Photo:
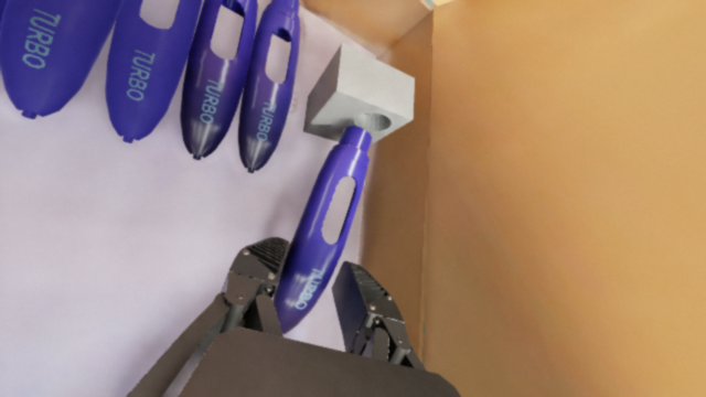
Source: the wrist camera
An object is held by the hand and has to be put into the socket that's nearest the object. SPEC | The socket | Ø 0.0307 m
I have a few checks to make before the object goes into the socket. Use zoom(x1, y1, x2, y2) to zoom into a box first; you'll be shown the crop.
zoom(310, 90, 470, 250)
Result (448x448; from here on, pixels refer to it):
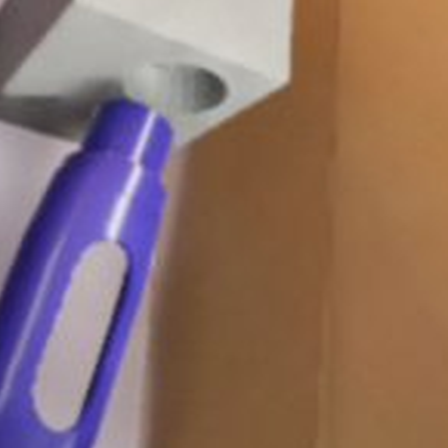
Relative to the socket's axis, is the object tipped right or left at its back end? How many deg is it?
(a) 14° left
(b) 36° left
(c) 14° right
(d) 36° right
a
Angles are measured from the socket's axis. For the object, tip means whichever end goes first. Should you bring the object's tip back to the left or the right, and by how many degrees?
The left, 14°
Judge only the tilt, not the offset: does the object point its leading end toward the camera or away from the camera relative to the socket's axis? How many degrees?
away, 4°
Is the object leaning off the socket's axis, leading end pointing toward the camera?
no
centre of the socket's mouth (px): x=175, y=90
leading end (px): x=135, y=122
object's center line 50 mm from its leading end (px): x=78, y=275
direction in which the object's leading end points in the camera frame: [0.32, -0.92, 0.25]
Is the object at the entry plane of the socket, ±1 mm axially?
no
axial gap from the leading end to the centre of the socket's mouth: 10.8 mm
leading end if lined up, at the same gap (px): x=172, y=124
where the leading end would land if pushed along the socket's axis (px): x=137, y=88
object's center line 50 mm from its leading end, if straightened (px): x=120, y=287
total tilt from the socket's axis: 14°
